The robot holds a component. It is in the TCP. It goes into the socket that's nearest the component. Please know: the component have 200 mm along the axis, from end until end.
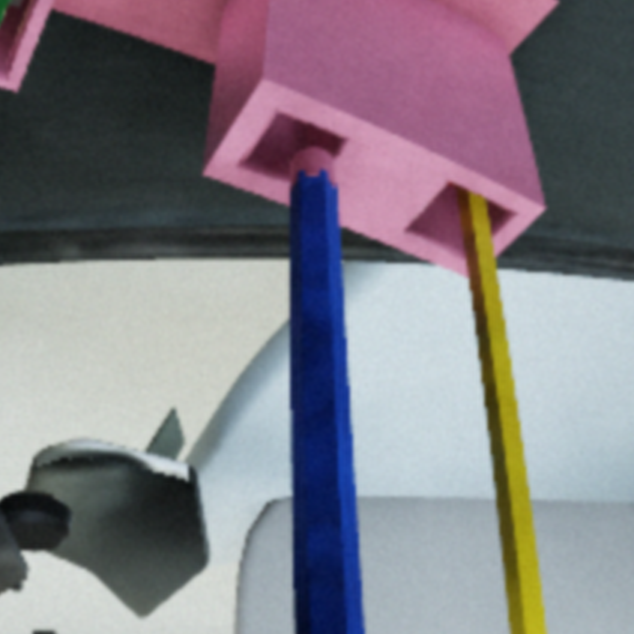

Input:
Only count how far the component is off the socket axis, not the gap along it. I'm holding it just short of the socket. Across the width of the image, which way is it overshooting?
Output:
To the right.

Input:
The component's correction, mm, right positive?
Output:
-5.0 mm

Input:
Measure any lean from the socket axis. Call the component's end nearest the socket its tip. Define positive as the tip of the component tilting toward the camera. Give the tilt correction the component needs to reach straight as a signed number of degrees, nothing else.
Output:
5.4

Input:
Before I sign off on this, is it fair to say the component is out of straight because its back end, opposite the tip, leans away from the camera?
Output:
No
